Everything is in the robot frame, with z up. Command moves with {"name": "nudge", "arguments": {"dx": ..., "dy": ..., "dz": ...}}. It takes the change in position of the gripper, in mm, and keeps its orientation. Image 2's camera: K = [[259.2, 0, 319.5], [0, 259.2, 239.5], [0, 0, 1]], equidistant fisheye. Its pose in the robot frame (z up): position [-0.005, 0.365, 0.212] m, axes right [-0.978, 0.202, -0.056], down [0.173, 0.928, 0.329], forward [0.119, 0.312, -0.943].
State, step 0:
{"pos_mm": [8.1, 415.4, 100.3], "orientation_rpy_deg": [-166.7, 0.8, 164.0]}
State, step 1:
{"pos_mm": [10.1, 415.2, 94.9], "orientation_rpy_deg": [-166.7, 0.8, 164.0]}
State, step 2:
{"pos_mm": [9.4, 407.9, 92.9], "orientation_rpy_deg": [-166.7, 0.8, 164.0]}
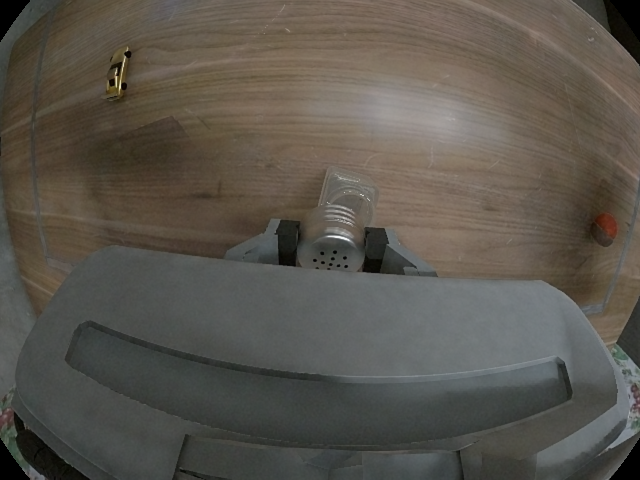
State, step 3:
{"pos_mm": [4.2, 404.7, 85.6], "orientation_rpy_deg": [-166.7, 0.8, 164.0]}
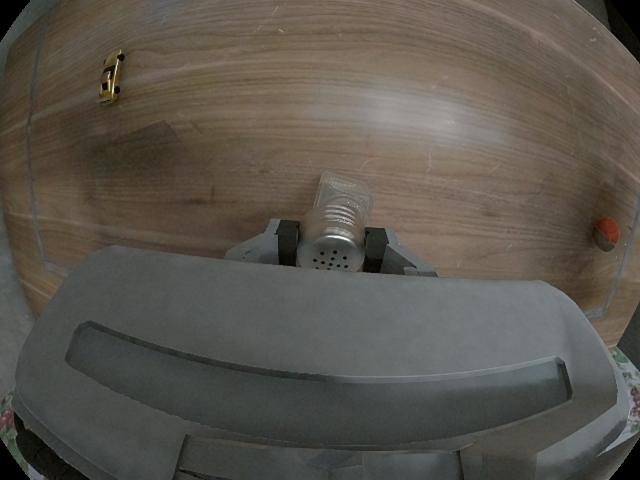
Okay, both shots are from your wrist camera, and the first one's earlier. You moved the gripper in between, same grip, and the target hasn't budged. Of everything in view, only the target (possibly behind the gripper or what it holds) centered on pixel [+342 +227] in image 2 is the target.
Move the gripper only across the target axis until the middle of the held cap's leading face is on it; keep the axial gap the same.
{"name": "nudge", "arguments": {"dx": -5.2, "dy": 1.6, "dz": 0.0}}
